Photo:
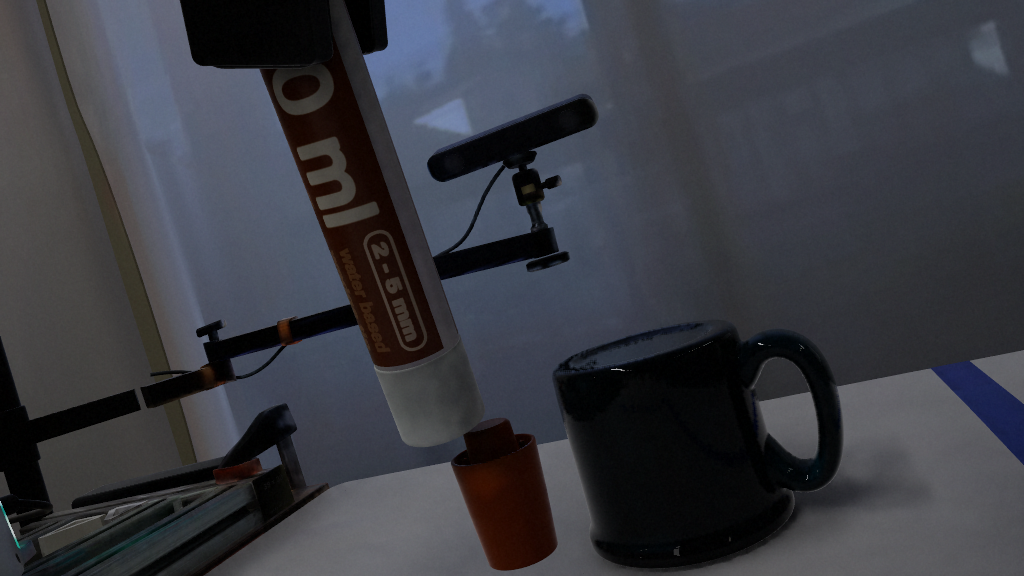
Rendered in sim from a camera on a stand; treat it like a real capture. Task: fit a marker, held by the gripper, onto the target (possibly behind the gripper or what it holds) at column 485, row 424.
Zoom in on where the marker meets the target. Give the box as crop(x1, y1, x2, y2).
crop(290, 266, 600, 576)
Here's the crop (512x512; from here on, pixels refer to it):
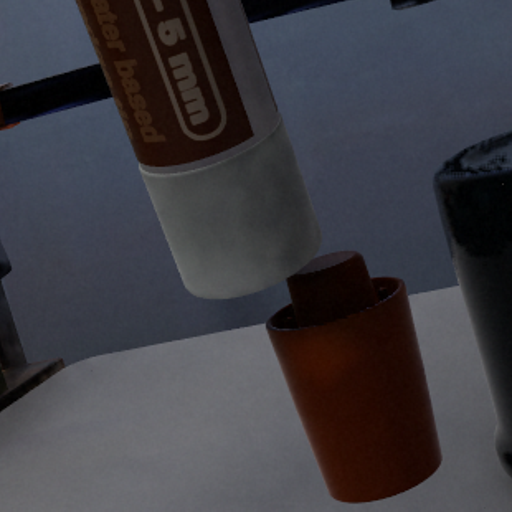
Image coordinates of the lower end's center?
(254, 259)
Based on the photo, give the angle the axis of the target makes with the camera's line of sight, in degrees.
78
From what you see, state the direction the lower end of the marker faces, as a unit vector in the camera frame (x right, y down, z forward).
[0.29, 0.91, 0.29]
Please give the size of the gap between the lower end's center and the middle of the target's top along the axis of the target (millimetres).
4
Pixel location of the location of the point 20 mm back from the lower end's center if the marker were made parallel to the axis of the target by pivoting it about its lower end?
(206, 100)
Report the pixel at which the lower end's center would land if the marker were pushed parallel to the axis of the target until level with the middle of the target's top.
(262, 288)
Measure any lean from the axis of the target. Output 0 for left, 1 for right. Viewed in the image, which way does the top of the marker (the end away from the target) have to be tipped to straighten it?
1
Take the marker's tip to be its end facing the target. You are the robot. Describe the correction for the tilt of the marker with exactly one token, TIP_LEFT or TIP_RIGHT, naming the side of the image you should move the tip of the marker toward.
TIP_LEFT
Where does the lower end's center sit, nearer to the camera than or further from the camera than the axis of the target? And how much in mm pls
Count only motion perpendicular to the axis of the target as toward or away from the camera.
4 mm nearer
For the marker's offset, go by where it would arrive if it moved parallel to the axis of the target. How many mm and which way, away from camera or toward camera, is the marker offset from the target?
4 mm toward the camera.
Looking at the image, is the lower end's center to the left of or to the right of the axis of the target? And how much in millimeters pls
8 mm left
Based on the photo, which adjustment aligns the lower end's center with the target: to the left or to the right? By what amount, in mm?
8 mm right
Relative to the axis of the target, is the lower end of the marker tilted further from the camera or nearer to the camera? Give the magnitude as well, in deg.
15 deg further
